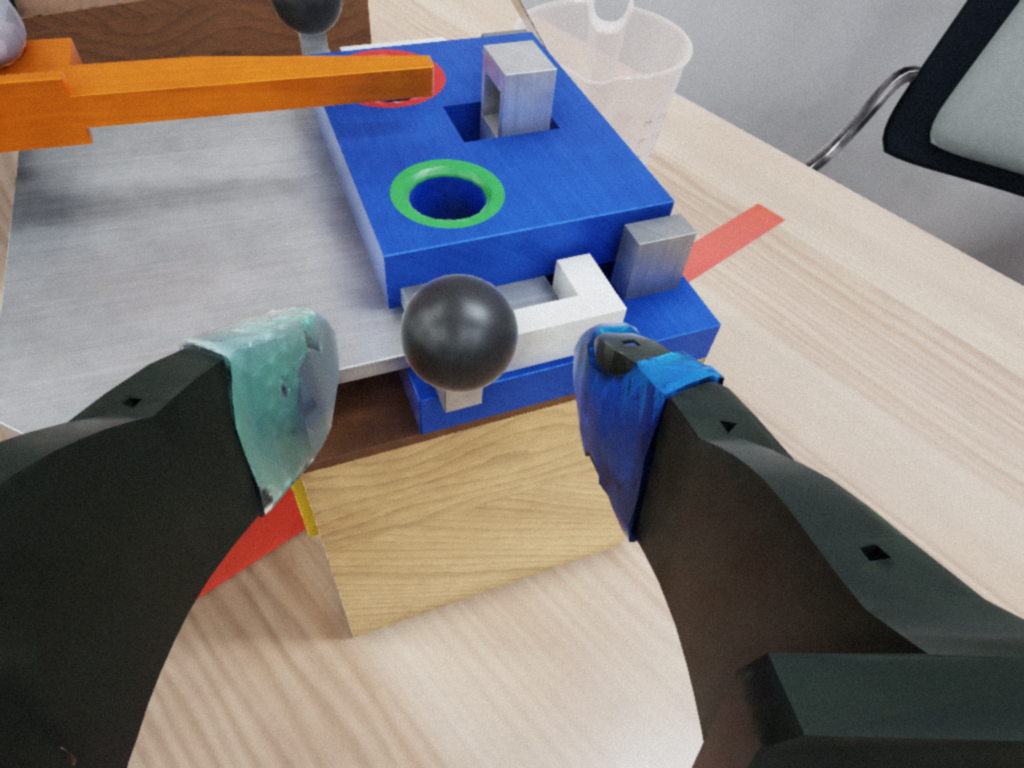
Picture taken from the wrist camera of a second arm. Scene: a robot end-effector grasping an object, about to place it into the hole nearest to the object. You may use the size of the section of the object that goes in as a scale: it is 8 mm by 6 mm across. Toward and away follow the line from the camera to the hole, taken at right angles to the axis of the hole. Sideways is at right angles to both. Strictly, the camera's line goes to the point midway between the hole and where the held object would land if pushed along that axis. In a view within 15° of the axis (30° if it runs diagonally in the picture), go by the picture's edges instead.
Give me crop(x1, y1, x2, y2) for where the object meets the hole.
crop(330, 0, 550, 220)
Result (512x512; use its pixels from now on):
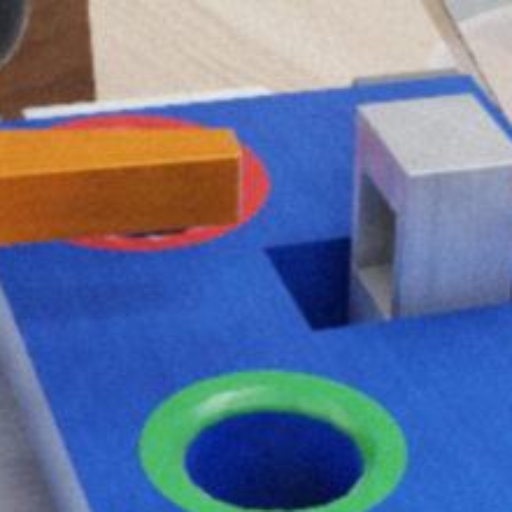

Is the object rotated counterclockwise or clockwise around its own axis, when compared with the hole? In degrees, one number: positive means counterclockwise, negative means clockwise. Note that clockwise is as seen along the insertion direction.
-6

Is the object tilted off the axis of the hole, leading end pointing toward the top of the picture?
No

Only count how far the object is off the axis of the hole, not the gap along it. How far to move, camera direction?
5 mm away from the camera.

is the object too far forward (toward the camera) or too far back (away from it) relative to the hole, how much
too far forward, 5 mm

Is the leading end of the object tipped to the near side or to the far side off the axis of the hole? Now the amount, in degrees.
Near side, 2°
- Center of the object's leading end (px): (237, 176)
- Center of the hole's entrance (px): (377, 244)
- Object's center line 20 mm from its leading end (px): (46, 192)
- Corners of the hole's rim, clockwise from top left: (365, 174), (395, 218), (389, 313), (361, 269)
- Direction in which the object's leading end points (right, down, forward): [0.94, -0.20, 0.26]
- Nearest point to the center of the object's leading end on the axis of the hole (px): (238, 262)
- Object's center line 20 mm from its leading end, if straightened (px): (48, 197)
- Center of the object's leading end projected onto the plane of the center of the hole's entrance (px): (382, 159)
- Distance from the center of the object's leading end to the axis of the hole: 10 mm
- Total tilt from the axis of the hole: 2°
